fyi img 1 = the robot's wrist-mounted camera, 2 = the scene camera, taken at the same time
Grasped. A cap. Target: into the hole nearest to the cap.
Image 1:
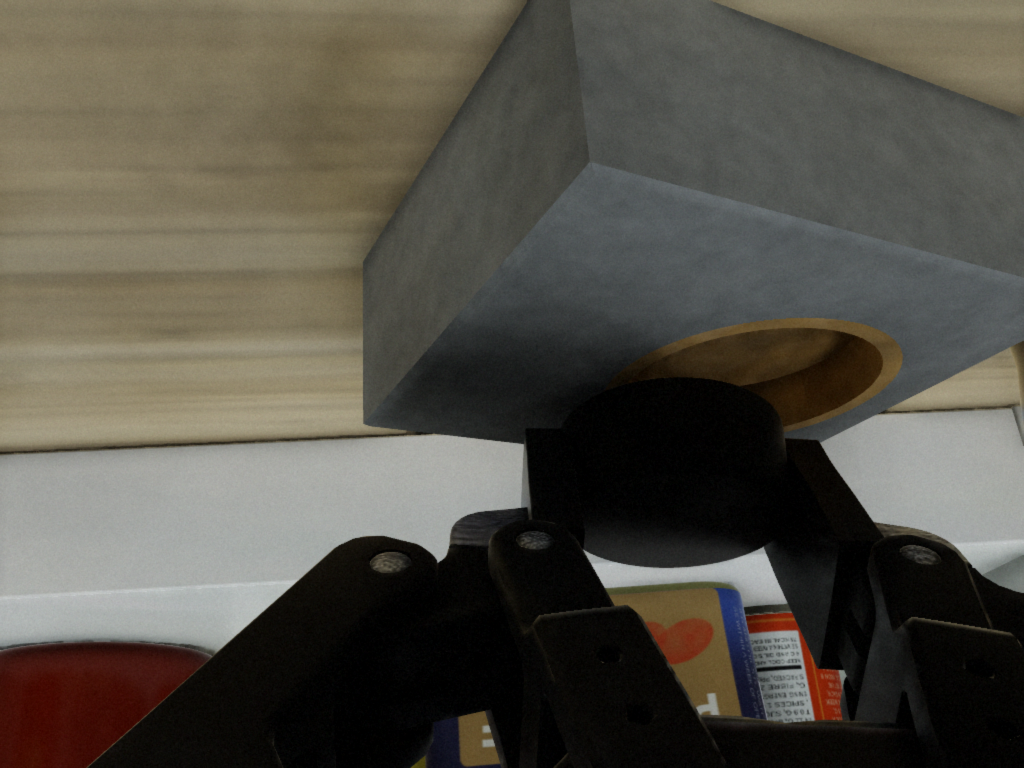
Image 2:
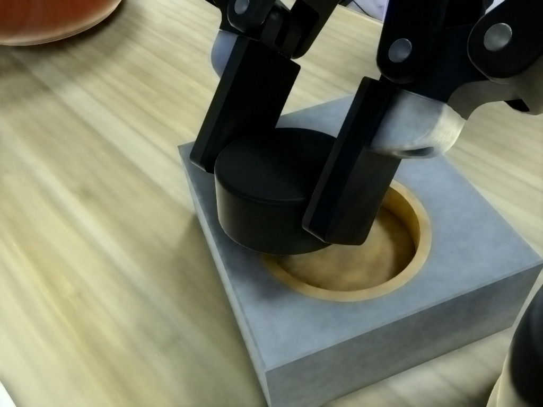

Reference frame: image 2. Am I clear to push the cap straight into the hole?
No. Tilt the cap's tail end 2° to the left and 10° toward the viewer, pivoting on its leading end. Shift the cap 15 mm to the right and 2 mm toward the viewer. Then guide it straight in.
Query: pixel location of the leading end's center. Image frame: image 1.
(668, 438)
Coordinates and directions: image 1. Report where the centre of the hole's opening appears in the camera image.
(748, 388)
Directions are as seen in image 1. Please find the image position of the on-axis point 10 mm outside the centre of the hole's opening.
(758, 443)
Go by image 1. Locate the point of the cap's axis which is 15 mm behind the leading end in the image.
(674, 515)
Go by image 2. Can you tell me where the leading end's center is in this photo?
(286, 209)
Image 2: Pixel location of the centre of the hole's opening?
(340, 226)
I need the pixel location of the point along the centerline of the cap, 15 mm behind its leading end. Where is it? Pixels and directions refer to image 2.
(285, 165)
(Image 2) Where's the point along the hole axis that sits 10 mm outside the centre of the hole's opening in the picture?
(341, 202)
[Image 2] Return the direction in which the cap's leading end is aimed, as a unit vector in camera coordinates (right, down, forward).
[0.03, 0.80, 0.59]
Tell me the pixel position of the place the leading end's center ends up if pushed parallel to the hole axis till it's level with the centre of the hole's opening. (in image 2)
(287, 221)
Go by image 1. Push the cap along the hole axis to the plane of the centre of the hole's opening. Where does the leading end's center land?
(664, 412)
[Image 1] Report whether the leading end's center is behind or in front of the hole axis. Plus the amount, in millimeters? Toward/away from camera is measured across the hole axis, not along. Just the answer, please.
behind, 5 mm
